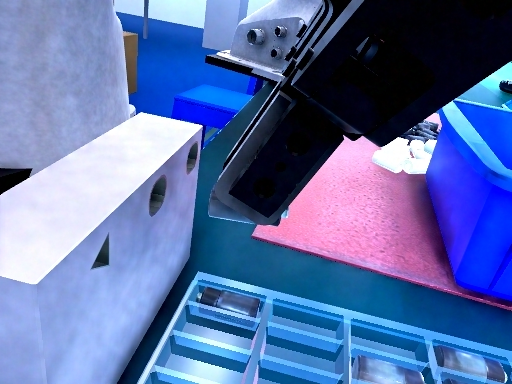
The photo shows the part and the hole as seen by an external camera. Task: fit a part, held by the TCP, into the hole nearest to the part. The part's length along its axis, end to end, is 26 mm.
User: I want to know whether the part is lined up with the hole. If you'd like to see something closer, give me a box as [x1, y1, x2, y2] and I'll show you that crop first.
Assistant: [120, 70, 350, 300]
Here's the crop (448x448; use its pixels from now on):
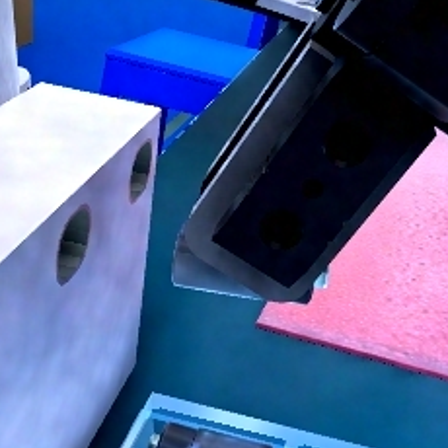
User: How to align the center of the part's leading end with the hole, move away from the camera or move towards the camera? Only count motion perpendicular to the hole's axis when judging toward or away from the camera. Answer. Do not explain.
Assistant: Towards
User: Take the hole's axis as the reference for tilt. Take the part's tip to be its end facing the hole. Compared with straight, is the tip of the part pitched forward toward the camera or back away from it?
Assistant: The tip is pitched forward toward the camera.
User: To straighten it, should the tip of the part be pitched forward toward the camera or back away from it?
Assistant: The tip should be pitched back away from the camera.
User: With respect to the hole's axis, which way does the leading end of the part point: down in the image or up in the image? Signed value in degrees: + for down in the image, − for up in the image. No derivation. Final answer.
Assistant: +4
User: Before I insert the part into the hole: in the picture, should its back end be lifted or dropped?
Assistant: Dropped
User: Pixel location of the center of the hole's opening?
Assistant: x=74, y=244
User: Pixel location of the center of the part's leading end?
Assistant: x=178, y=251
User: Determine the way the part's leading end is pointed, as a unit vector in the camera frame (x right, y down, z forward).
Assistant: [-0.99, -0.16, 0.02]
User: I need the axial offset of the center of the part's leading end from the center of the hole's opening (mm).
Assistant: 17.7
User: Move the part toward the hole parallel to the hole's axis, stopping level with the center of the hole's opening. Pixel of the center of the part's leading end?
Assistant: x=81, y=229
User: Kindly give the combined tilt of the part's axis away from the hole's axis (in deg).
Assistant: 6
